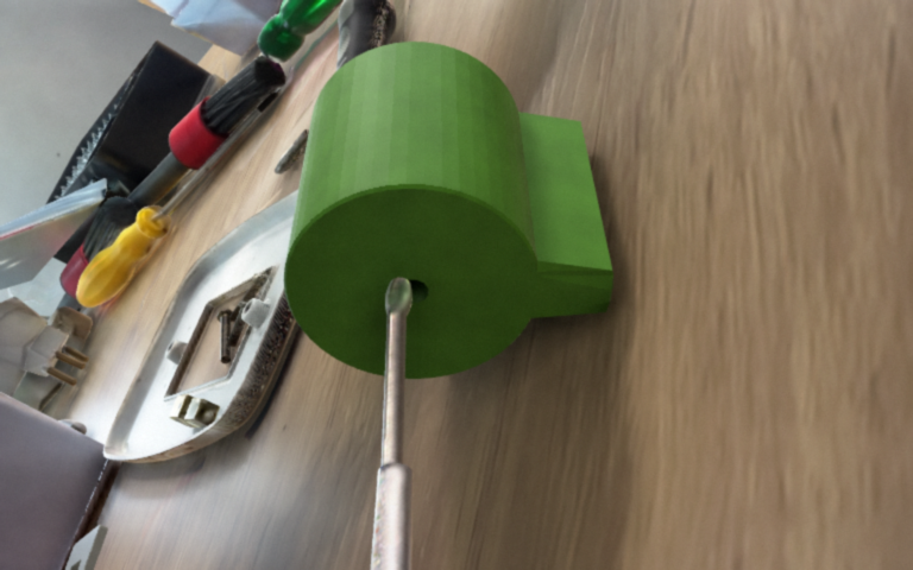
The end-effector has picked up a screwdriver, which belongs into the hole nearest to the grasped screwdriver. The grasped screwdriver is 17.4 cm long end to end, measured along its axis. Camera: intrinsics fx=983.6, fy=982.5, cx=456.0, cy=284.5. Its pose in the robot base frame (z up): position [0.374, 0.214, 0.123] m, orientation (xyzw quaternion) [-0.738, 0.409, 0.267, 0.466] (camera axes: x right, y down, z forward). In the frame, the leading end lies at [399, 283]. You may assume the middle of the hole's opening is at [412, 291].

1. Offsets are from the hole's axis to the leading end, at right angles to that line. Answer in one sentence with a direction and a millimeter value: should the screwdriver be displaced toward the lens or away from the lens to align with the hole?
It should be displaced 2.5 mm away from the lens.
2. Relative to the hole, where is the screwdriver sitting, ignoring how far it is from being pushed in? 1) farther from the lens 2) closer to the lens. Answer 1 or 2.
2
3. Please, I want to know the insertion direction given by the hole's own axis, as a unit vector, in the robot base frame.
[0.54, 0.84, 0.00]
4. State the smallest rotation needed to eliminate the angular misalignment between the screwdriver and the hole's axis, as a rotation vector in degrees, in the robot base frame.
[-4, 2, 7]
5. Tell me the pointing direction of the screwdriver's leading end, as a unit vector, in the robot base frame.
[0.63, 0.77, 0.08]
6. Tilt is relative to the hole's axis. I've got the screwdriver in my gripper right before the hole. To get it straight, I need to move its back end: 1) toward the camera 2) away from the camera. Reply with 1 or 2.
1
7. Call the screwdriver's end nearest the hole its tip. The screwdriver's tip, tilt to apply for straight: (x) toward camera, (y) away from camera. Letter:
y
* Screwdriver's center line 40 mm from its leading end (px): [389, 516]
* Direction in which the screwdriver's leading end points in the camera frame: [0.00, -0.75, 0.66]
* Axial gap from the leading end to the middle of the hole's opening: 1.0 mm
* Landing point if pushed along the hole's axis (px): [400, 279]
